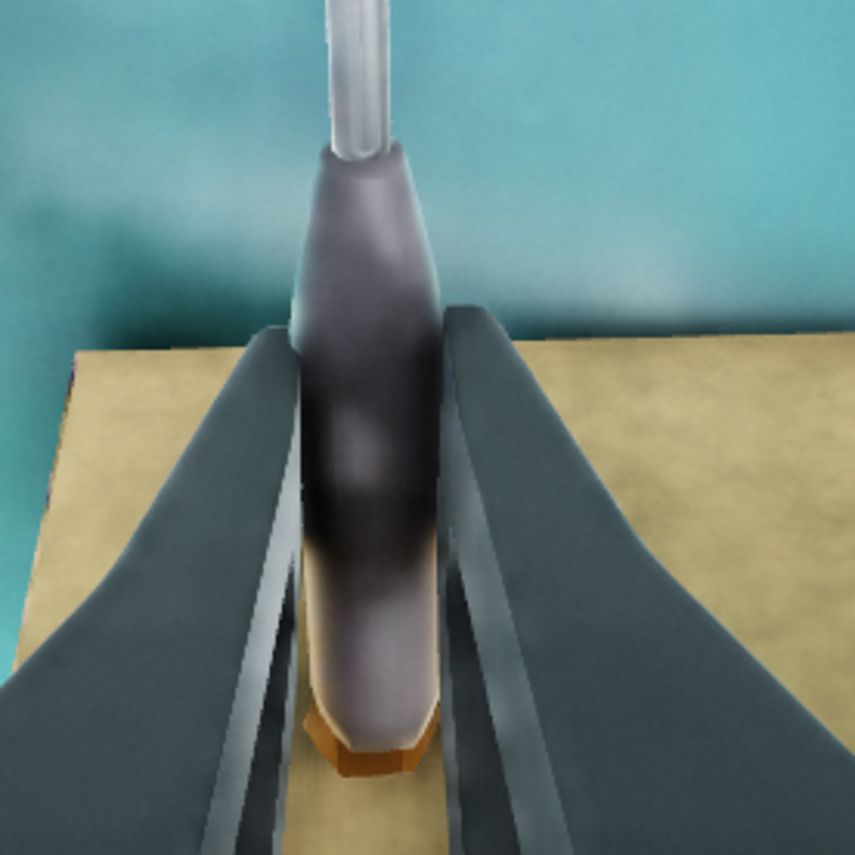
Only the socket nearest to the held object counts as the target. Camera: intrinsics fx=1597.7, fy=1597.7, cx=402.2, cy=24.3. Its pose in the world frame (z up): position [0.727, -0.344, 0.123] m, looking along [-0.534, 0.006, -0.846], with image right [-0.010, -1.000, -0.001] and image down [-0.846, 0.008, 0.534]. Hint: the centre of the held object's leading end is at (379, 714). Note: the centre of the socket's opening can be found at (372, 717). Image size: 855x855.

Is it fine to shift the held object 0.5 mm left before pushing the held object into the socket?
No. Tilt the held object's rear end 4 deg closer to the camera, pivoting on its leading end. Then make that move, and guide it straight in.
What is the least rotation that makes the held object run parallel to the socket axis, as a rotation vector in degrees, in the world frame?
[0, -4, -1]
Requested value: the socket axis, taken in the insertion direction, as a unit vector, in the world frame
[-1.00, 0.01, 0.00]
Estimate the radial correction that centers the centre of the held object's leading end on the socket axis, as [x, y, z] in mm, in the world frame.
[0.0, 0.5, -0.1]
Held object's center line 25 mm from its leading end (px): (372, 477)
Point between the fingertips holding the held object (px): (371, 381)
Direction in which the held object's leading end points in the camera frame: [0.01, 0.88, 0.48]
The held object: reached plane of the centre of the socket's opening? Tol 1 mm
Yes
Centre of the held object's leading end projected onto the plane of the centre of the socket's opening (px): (379, 718)
